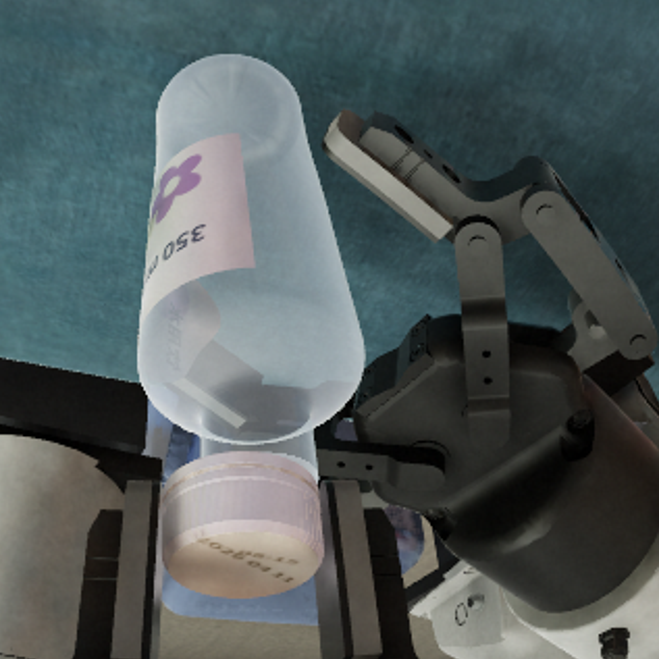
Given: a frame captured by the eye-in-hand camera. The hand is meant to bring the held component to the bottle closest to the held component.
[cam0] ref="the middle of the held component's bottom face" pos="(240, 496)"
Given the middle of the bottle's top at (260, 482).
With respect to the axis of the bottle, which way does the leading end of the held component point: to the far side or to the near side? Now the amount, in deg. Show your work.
Leading end at (240, 496)
10 mm back along its center line: (241, 537)
If it were straight, that would be at (241, 539)
The difference has a component of 1.6 px to the near side
At about 2.02 px/mm, that's 1.6 / 2.02 = 0.8 mm
Its back end leans asin(0.8 / 10) = 5° that way, so its leading end points to the far side
So: 5° to the far side
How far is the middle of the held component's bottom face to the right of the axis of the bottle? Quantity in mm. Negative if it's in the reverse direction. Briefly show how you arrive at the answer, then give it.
Leading end at (240, 496), bottle at (260, 482)
Gap along the axis ≈ 3.3 mm
Pushed straight on, it lands at (239, 483)
Its miss has a component of 20.4 px left
Scale that way ≈ 4.69 px/mm
Offset = 20.4 / 4.69 = 4.3 mm
So: -4.3
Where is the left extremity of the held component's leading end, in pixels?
(162, 499)
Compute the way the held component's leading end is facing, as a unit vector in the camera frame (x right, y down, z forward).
[0.02, -0.71, 0.71]
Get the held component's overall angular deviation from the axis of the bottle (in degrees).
4
